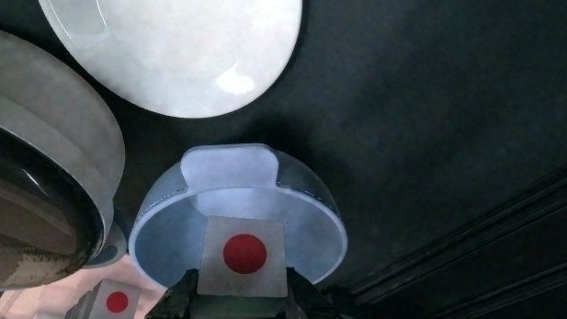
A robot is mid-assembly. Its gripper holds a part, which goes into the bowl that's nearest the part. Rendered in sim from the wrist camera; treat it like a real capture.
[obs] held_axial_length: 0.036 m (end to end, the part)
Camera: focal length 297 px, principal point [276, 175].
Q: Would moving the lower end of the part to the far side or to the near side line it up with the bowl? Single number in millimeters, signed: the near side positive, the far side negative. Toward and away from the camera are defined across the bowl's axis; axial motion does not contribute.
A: -28.5
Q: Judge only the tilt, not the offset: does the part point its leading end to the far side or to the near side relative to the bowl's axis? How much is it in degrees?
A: 1 degree to the near side
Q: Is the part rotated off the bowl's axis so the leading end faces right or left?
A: right
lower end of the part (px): [243, 231]
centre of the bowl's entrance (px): [243, 258]
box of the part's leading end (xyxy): [205, 215, 283, 244]
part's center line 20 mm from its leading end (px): [242, 269]
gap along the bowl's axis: 1.5 mm
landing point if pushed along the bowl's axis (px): [243, 228]
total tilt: 2 degrees
